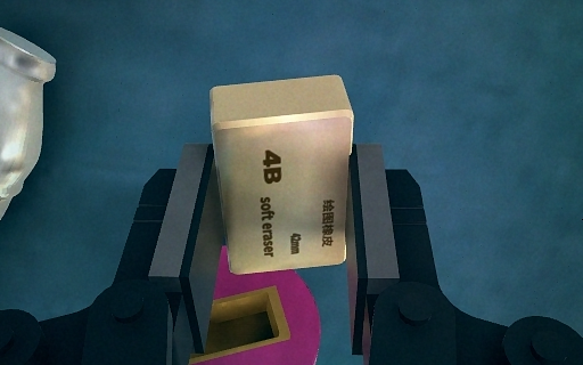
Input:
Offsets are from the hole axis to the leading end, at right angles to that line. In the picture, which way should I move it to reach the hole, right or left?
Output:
left

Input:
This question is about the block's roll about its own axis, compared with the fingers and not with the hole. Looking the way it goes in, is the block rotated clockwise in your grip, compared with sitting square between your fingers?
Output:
No

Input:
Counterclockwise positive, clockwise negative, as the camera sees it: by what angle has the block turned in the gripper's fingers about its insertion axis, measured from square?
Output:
8.8°

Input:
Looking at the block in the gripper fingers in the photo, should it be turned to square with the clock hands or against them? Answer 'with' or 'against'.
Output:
with

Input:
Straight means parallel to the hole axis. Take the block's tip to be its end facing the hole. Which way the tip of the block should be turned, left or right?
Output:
It should be turned to the left.

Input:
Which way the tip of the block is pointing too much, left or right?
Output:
It points too much to the right.

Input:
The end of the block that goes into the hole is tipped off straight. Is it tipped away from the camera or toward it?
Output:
toward

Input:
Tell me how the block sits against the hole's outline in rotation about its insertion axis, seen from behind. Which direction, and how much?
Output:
Clockwise, 9.2 degrees

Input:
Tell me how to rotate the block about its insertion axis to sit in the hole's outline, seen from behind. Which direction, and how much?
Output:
Counterclockwise, 9.2 degrees

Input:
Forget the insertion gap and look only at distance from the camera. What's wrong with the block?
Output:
Too close to the camera.

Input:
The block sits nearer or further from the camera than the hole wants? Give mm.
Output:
Nearer, 3.0 mm.
